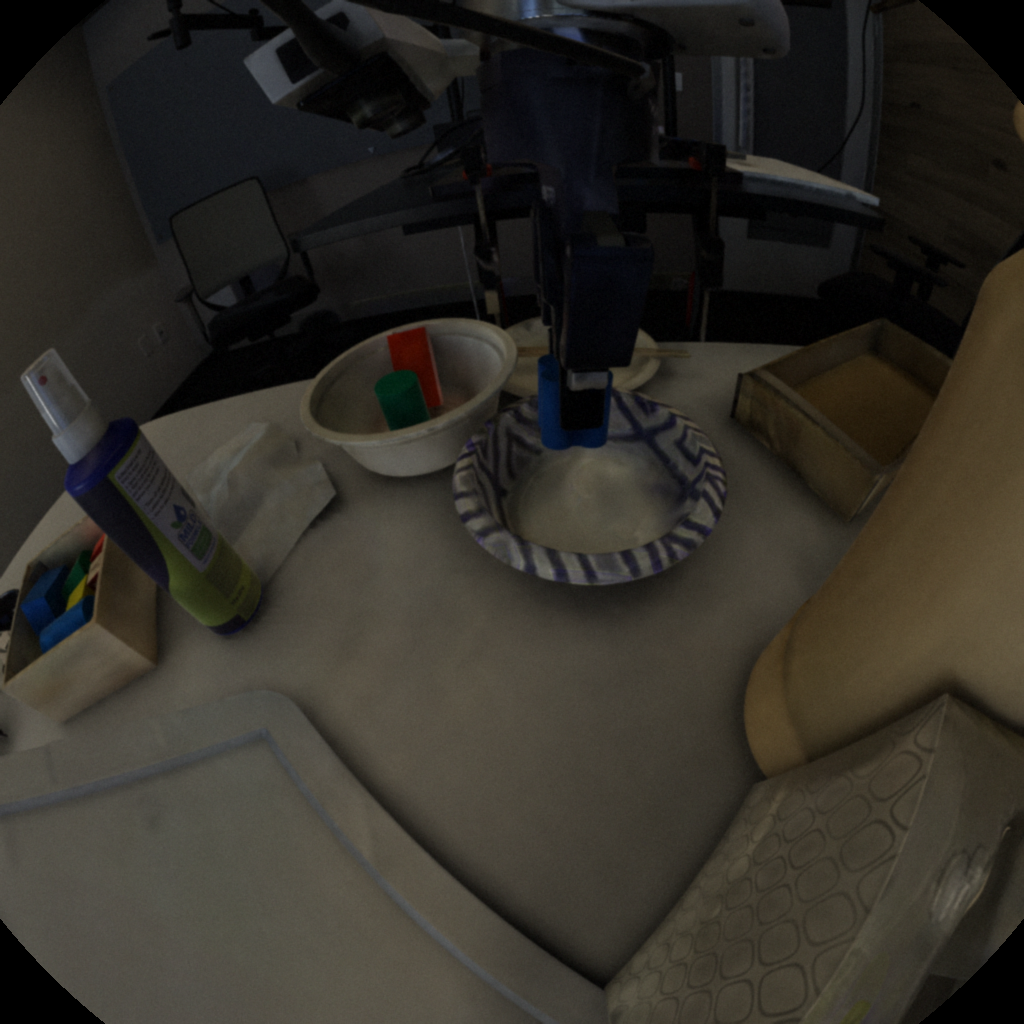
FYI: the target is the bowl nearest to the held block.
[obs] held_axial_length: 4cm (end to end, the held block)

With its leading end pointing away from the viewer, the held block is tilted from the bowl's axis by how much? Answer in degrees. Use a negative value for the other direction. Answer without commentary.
-7
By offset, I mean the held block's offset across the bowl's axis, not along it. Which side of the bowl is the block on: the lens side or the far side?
the far side
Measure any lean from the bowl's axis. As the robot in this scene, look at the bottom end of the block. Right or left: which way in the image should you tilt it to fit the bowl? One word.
right
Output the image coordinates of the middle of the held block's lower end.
(572, 431)
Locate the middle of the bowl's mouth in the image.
(589, 456)
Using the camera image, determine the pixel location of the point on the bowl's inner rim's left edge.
(474, 459)
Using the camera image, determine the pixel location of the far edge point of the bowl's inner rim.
(586, 390)
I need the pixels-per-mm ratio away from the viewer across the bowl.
1.3
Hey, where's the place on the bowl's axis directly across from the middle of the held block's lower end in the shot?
(589, 449)
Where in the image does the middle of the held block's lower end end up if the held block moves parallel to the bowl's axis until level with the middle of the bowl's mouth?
(572, 438)
